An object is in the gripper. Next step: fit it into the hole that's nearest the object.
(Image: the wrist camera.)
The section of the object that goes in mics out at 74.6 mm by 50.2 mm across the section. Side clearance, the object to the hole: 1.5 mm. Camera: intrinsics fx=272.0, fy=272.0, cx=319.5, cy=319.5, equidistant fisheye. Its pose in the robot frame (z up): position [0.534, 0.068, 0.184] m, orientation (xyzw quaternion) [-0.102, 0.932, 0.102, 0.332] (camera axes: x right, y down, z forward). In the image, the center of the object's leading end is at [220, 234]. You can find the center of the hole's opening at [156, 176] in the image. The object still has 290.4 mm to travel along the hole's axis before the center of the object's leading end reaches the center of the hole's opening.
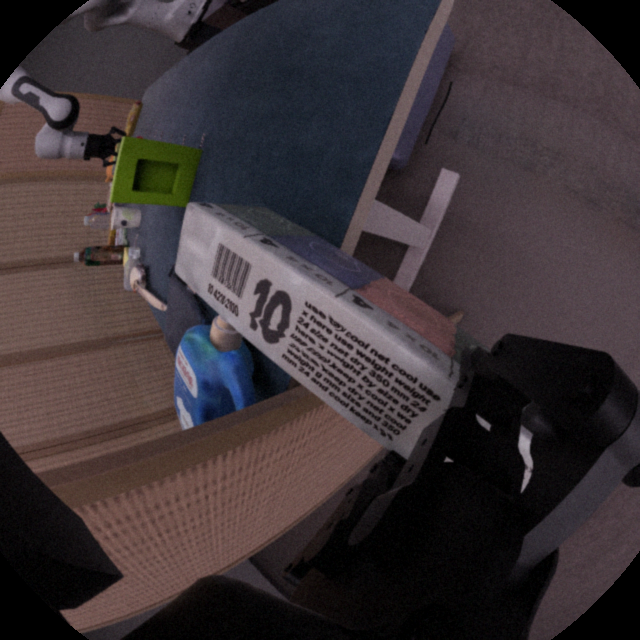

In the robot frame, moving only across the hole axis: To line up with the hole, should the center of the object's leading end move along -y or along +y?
-y
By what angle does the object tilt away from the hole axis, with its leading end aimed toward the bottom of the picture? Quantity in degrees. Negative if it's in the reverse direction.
-10.8
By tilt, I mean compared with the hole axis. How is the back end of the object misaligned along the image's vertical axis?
Tilted down
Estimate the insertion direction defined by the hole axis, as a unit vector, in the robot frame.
[0.96, -0.29, 0.00]
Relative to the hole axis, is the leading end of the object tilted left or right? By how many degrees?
Left, 8.9°
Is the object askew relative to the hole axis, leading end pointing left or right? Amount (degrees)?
Left, 8.9°
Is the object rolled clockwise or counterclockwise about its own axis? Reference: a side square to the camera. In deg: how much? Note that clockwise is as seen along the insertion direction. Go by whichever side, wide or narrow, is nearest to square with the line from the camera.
Counterclockwise, 26.0°
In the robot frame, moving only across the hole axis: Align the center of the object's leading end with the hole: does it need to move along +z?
No
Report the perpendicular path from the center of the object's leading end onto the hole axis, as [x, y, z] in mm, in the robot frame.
[-3.1, -10.0, -18.1]
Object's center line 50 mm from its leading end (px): [268, 267]
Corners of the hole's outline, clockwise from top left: [138, 158], [182, 164], [174, 194], [131, 191]
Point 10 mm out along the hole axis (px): [158, 177]
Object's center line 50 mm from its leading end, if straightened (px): [257, 261]
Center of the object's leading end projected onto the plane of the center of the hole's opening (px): [145, 182]
